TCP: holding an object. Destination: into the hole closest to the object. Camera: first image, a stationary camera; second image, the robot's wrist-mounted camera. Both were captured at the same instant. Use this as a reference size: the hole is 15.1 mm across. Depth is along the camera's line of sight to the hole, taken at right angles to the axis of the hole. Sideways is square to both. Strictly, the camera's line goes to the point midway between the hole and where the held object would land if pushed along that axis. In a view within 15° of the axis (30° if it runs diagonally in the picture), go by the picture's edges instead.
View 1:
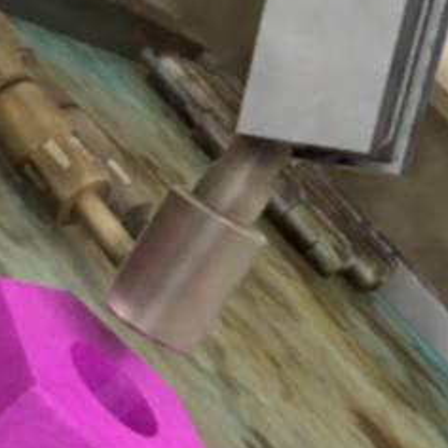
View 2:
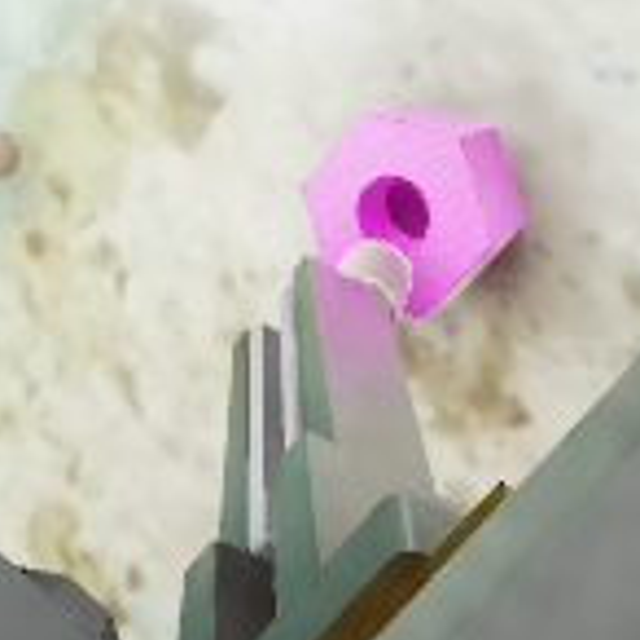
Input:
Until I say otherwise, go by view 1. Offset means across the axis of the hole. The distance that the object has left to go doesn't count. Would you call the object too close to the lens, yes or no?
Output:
No

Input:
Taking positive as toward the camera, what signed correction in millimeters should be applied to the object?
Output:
+9.8 mm

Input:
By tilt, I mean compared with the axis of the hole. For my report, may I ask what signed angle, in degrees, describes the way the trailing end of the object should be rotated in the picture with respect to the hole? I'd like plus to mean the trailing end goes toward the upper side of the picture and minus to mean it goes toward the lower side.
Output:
-15.2°

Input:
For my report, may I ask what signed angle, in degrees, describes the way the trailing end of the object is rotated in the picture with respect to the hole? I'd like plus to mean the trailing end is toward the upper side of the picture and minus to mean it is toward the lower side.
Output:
+15.2°

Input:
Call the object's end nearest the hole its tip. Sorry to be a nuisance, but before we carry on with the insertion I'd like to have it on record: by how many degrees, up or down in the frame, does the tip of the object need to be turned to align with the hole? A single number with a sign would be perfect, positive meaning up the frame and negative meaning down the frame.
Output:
+15.2°

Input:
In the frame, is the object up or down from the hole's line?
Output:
It's up from the line in the frame.

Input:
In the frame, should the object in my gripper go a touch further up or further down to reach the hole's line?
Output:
down
